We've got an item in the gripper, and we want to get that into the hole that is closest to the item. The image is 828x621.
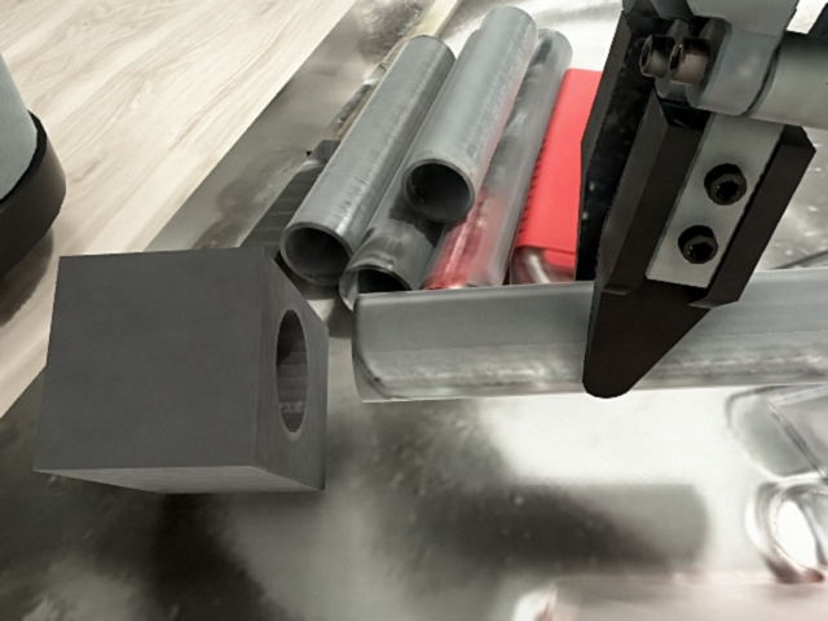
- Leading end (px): x=362, y=348
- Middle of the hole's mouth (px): x=293, y=370
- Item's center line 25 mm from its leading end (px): x=486, y=341
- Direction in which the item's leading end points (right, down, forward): [-0.99, 0.05, 0.13]
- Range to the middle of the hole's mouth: 17.2 cm
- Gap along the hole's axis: 15.7 mm
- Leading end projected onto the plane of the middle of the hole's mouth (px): x=286, y=350
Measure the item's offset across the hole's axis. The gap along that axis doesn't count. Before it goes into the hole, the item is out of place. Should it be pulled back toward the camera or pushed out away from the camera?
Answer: Pushed out
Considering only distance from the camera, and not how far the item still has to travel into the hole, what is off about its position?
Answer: It is too close to the camera
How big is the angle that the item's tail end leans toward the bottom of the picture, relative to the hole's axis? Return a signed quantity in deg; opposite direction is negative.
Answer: -0.7
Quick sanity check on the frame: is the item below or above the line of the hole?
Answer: Above
